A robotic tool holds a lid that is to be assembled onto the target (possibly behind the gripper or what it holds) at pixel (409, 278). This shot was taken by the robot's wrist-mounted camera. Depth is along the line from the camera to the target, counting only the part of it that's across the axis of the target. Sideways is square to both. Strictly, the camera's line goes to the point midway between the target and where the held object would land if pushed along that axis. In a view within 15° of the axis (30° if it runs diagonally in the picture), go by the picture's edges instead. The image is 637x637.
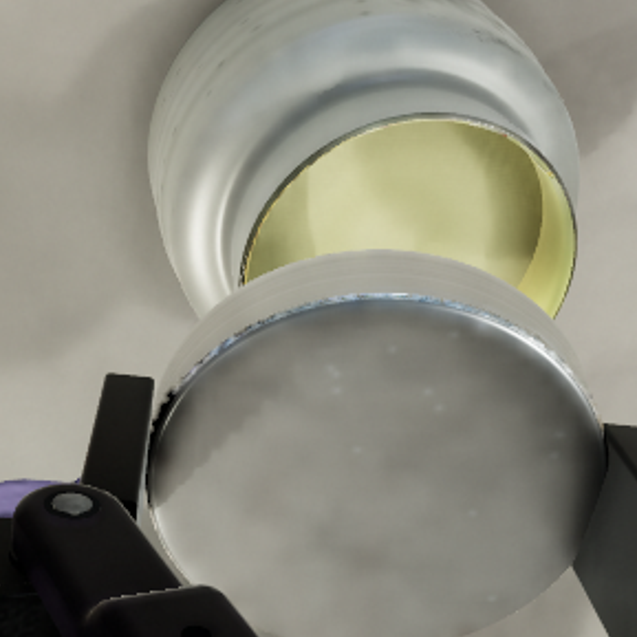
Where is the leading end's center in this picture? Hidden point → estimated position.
(367, 439)
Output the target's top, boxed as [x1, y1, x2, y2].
[240, 113, 577, 417]
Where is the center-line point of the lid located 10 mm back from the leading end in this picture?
(371, 482)
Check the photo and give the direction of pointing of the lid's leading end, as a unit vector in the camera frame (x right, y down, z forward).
[0.07, -0.55, 0.83]
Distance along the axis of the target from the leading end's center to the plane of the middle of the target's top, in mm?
35 mm
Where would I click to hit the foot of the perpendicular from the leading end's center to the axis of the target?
(474, 395)
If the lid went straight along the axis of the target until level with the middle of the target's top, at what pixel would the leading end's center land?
(319, 317)
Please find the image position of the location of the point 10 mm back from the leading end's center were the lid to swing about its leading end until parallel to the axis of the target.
(383, 481)
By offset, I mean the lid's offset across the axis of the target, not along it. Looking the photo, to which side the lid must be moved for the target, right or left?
Right
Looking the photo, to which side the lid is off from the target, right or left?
Left
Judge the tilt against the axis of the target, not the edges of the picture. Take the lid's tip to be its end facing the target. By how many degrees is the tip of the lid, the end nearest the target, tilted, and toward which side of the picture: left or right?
9° to the right
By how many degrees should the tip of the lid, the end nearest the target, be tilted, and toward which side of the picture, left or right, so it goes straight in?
9° to the left
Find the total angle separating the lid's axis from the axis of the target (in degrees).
10°
